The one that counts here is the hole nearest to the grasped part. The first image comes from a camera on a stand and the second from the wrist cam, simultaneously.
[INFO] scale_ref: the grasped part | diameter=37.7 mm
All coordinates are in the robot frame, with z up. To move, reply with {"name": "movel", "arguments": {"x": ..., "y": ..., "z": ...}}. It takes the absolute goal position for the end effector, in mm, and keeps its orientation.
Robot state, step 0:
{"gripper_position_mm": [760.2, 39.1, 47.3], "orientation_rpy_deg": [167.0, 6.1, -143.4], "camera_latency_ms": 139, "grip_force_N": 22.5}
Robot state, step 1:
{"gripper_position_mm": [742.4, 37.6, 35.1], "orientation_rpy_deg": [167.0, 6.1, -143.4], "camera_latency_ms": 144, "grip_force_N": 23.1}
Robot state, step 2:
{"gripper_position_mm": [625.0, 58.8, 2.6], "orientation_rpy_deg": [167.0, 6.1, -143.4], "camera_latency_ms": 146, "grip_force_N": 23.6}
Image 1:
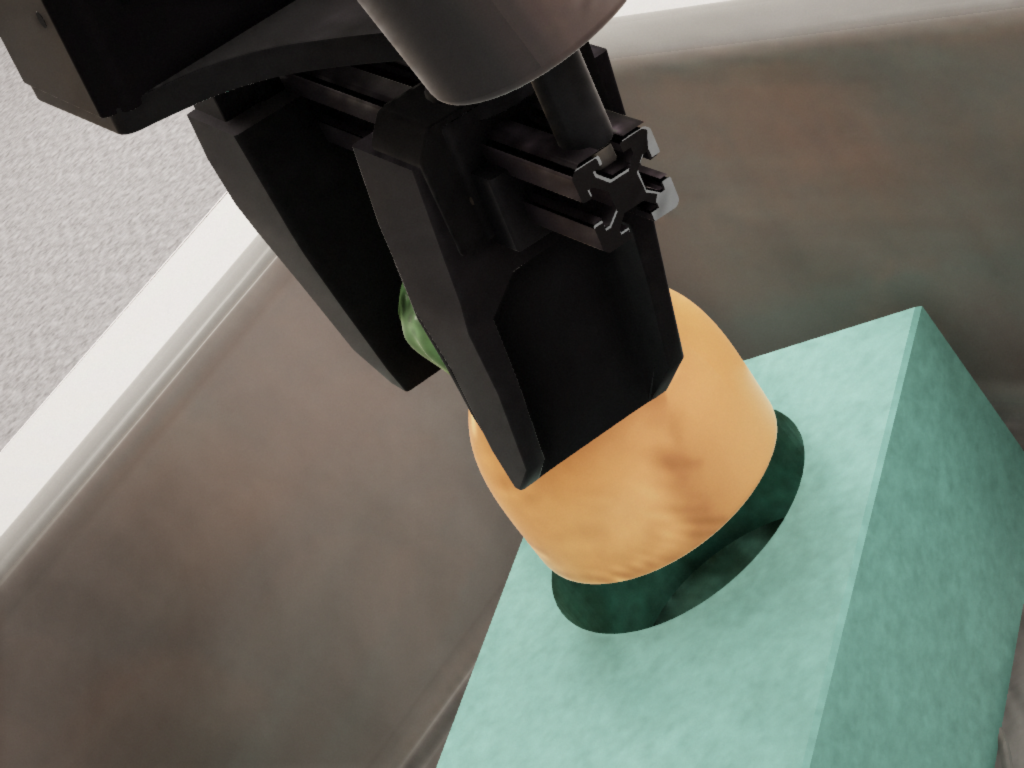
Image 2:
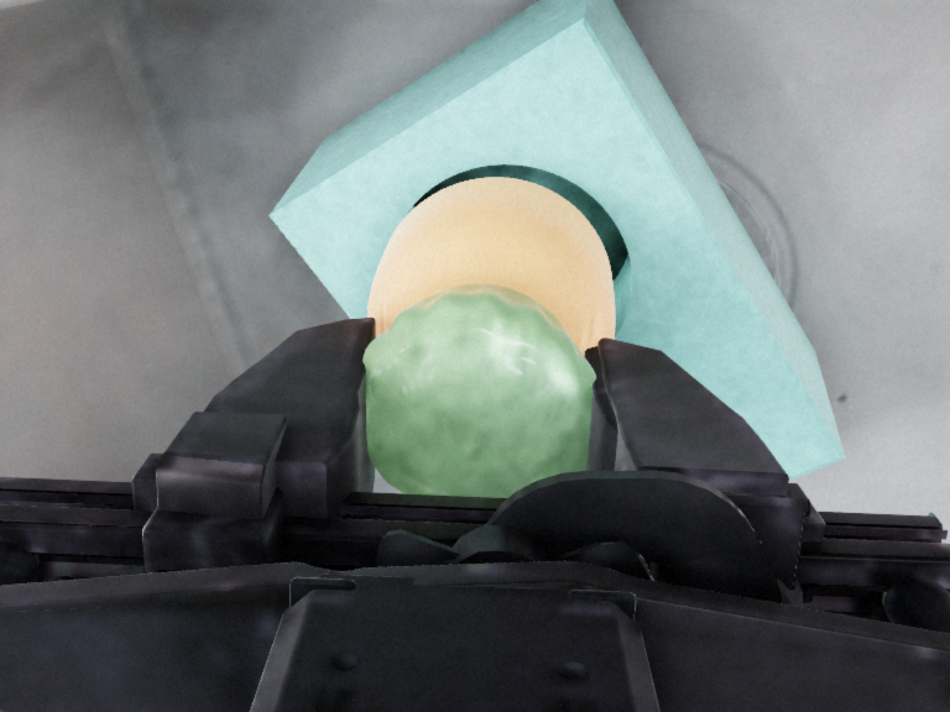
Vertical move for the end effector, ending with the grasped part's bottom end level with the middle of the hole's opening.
{"name": "movel", "arguments": {"x": 625.0, "y": 58.8, "z": -2.2}}
